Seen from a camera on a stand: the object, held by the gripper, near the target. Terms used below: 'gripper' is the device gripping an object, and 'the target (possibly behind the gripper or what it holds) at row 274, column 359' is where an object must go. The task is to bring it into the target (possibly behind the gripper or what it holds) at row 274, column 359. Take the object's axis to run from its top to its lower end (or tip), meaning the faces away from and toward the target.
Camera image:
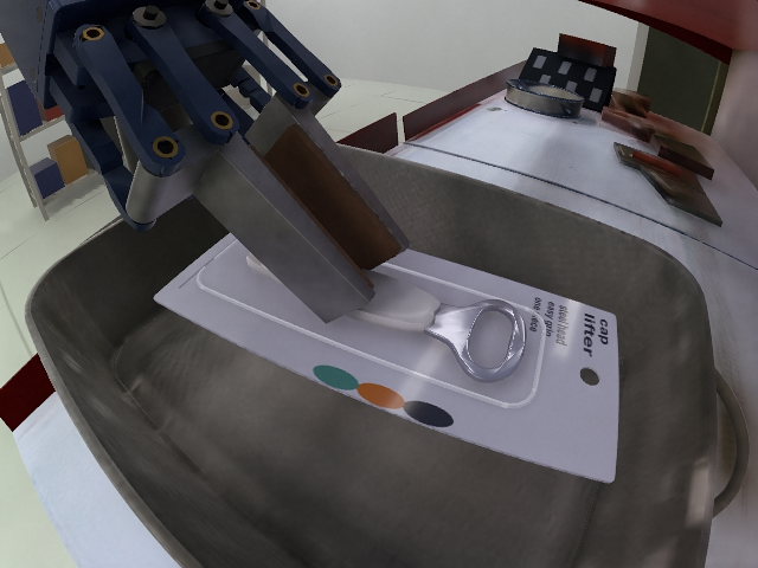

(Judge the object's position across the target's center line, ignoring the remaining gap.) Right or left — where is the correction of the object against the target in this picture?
Left
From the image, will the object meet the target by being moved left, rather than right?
Yes
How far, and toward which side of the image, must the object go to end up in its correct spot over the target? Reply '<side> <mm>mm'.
left 10.7mm
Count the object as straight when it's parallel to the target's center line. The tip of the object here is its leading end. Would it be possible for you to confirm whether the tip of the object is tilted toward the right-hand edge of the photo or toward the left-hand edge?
It is tilted toward the left-hand edge.
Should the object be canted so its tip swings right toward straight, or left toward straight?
Right
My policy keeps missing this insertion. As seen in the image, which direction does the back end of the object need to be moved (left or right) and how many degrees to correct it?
Left, 1.5 degrees
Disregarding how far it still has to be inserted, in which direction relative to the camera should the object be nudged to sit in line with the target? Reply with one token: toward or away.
away
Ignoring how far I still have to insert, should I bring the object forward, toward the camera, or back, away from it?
I should bring it back.
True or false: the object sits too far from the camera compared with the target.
False
